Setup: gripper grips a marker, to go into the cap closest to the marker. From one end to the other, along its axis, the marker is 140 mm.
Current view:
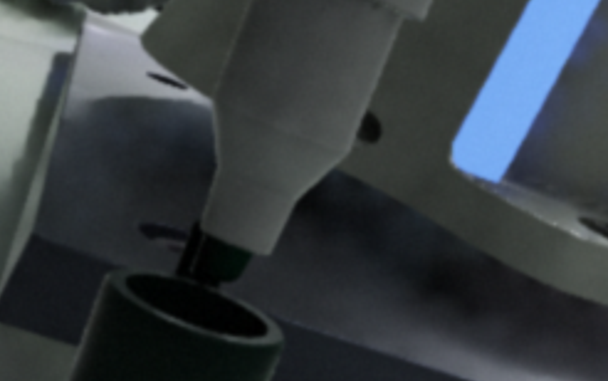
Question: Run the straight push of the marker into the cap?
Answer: Not yet. Tilt the marker's tail end 4° toward the camera, pivoting on its bottom. Move the marker 4.0 mm toward the camera. Then guide it straight in.
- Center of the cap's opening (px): [197, 306]
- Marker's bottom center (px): [219, 279]
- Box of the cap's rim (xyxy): [124, 275, 268, 338]
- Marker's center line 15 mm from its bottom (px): [277, 134]
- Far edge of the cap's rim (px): [203, 289]
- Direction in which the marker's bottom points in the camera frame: [-0.39, 0.91, 0.12]
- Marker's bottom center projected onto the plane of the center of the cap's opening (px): [211, 300]
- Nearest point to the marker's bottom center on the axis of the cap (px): [205, 285]
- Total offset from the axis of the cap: 4.1 mm
